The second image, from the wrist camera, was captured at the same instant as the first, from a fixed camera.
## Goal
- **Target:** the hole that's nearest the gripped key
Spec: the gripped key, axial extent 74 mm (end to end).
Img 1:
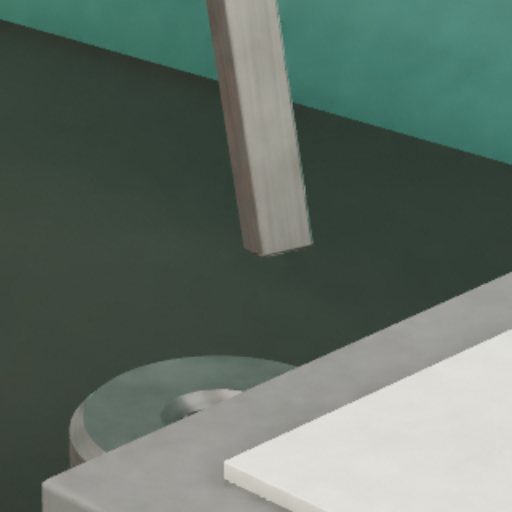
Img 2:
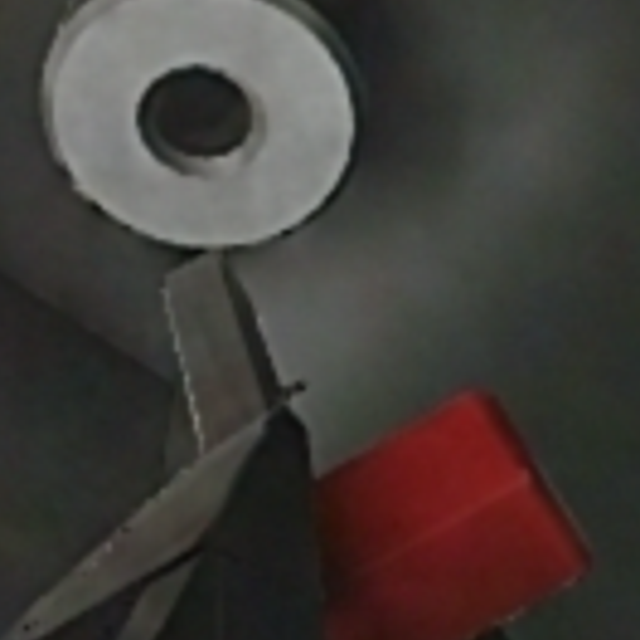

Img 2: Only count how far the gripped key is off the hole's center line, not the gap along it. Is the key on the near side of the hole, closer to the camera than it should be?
No

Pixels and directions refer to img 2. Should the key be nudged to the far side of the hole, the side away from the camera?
No

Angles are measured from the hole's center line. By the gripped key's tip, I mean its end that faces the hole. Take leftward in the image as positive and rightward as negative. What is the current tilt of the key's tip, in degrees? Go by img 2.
10.0°

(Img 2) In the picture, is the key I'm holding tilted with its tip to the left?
Yes

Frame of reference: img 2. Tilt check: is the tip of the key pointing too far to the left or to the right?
left

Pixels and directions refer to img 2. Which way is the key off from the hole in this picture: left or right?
right

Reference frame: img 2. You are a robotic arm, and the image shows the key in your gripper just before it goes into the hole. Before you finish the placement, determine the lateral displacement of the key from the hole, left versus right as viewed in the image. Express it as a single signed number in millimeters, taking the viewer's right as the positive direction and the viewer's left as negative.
+3.5 mm

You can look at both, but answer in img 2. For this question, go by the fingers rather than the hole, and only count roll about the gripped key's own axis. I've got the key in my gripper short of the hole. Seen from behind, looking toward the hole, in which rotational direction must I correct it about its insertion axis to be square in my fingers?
Counter-clockwise

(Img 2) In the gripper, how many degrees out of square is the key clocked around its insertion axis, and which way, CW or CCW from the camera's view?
14.2° CW

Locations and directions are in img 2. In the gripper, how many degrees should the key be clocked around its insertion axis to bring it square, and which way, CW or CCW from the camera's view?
14.2° CCW

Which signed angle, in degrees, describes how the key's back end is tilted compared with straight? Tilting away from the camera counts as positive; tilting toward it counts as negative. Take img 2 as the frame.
-12.7°

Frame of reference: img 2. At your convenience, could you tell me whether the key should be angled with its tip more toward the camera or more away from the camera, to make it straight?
Toward

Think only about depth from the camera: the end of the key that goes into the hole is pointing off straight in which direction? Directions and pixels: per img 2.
Away from the camera
